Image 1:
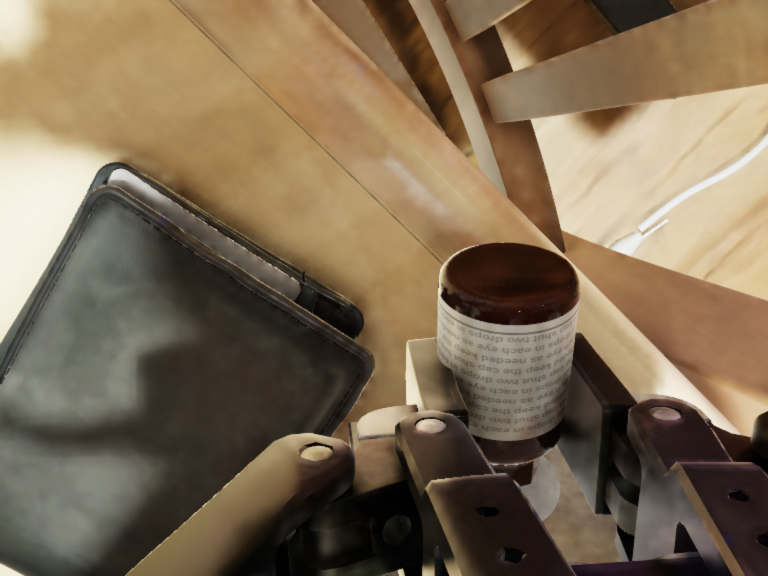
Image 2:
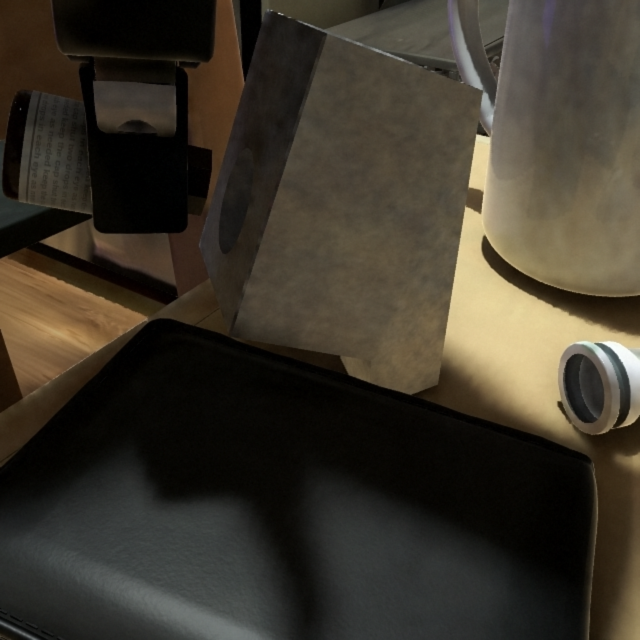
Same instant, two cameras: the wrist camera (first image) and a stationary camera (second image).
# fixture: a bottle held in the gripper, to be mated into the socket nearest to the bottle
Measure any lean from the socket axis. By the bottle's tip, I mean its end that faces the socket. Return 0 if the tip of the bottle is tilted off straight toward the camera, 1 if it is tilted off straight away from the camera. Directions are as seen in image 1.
0
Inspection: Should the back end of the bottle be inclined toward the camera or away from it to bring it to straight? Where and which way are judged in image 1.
The back end should be inclined 3° toward the camera.
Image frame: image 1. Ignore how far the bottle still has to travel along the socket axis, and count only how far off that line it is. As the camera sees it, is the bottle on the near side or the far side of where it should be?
the near side
